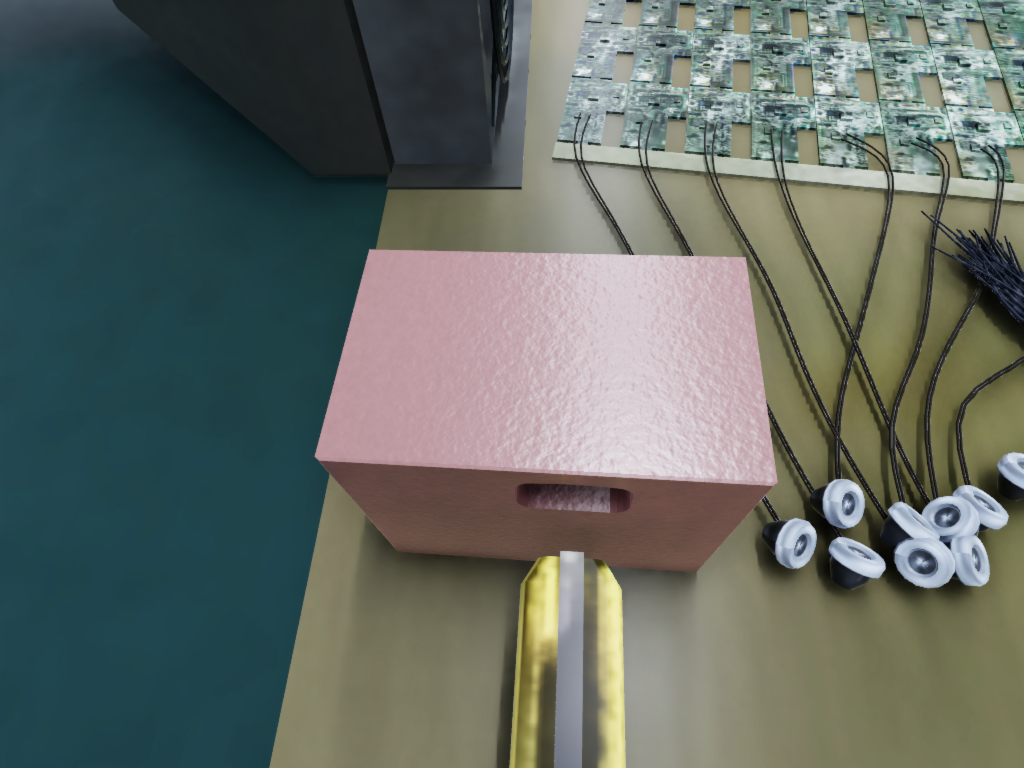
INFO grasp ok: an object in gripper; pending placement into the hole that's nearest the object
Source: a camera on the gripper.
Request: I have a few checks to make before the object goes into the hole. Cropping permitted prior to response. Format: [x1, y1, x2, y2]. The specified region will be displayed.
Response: [300, 328, 740, 768]
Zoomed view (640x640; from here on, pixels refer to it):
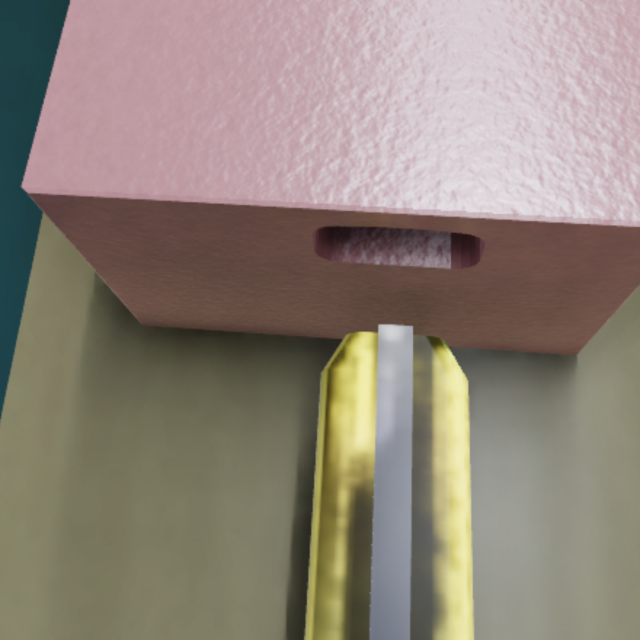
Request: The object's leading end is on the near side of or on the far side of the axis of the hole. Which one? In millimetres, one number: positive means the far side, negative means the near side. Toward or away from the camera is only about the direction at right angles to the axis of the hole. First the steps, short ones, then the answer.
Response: Leading end at x=394, y=337, hole at x=397, y=247
Gap along the axis ≈ 9.0 mm
Pushed straight in, it lands at x=396, y=272
Its miss has a component of 24.4 px to the far side
Scale that way ≈ 2.4 px/mm
Offset = 24.4 / 2.4 = 10.2 mm
Final answer: 10.2
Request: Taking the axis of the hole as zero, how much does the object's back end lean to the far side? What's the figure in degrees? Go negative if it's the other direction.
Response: -1
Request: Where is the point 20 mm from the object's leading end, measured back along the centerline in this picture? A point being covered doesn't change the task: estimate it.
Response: x=391, y=501
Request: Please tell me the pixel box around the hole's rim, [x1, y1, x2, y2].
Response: [312, 226, 484, 268]
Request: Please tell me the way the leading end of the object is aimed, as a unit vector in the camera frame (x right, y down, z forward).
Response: [0.07, -0.86, 0.51]
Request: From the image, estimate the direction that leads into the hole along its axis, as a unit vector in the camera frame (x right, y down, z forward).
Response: [0.08, -0.87, 0.49]
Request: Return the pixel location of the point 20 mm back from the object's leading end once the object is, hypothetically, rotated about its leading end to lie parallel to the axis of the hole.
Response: x=388, y=501
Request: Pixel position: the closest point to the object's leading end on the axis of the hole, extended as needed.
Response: x=394, y=317
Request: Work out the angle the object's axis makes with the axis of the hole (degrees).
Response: 1
